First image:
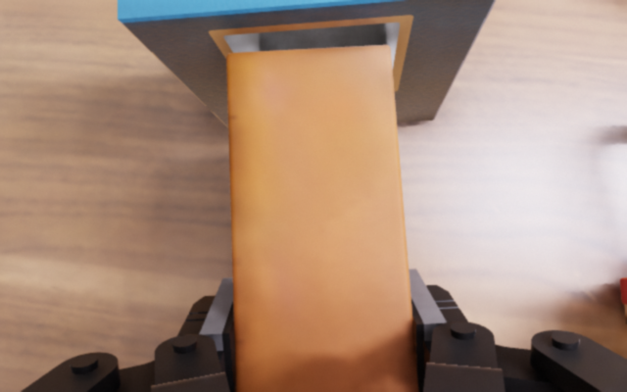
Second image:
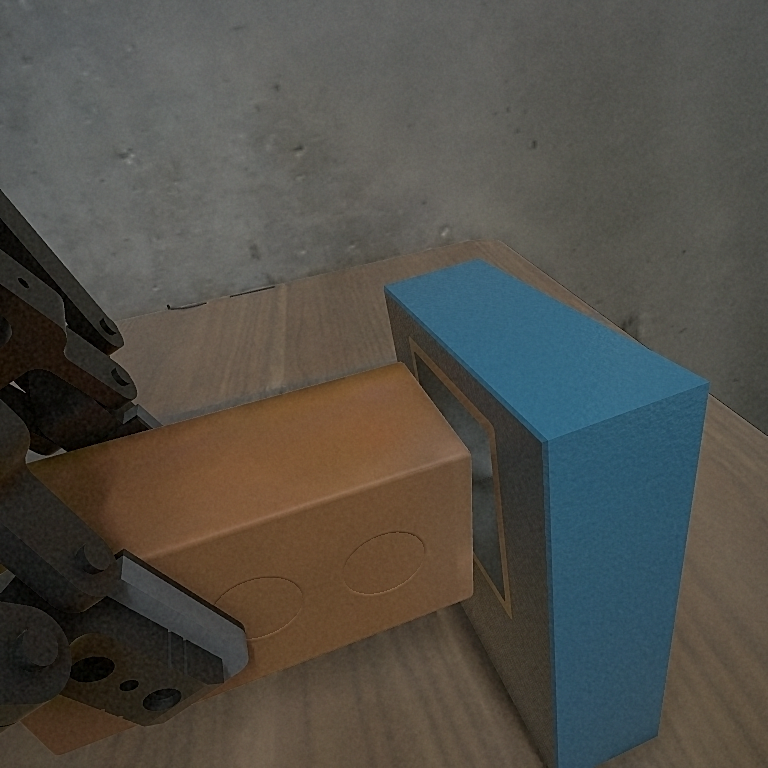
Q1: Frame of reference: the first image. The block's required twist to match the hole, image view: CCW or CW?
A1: CCW
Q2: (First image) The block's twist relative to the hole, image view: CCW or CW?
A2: CW
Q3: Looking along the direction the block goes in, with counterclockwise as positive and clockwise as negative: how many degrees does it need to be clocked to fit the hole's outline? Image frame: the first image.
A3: 5°
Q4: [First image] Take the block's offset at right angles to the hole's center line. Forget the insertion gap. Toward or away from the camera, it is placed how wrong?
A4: Too far away from the camera
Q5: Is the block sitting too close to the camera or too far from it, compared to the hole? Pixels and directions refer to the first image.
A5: Too far
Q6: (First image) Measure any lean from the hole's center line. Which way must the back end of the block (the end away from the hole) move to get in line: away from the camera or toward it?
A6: Away from the camera
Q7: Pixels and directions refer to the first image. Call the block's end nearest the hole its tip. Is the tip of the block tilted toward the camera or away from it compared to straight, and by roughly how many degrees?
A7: Away from the camera, 3°
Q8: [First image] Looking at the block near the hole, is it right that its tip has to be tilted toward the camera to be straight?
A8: Yes
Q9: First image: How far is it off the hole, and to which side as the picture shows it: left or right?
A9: 2.9 mm to the left
